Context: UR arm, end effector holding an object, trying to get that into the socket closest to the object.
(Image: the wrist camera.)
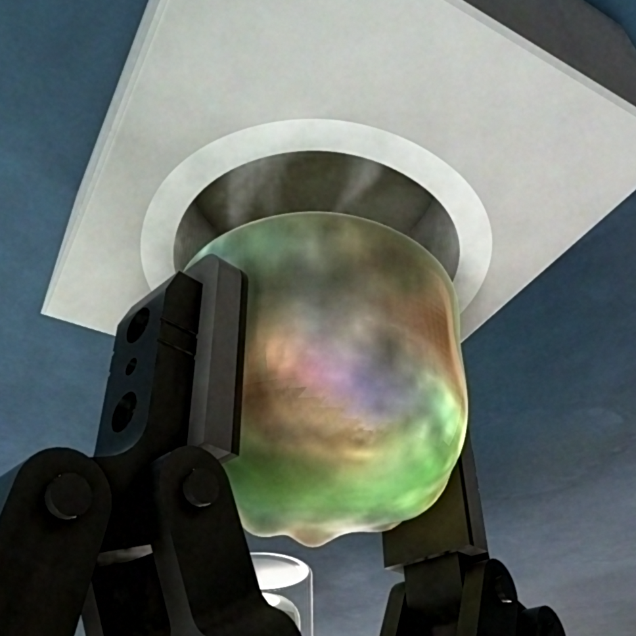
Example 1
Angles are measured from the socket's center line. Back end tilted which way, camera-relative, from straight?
Away from the camera.
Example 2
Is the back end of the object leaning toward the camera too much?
No
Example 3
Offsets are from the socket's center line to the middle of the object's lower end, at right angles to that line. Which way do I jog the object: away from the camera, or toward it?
toward
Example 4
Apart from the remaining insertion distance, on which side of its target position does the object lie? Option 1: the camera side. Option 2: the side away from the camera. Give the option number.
2
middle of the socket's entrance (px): (316,267)
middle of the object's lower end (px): (314,303)
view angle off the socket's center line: 45 degrees
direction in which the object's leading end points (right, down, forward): [-0.02, -0.82, 0.57]
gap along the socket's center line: 4.9 mm
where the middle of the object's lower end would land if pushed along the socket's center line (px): (313,287)
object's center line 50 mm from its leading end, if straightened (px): (318,511)
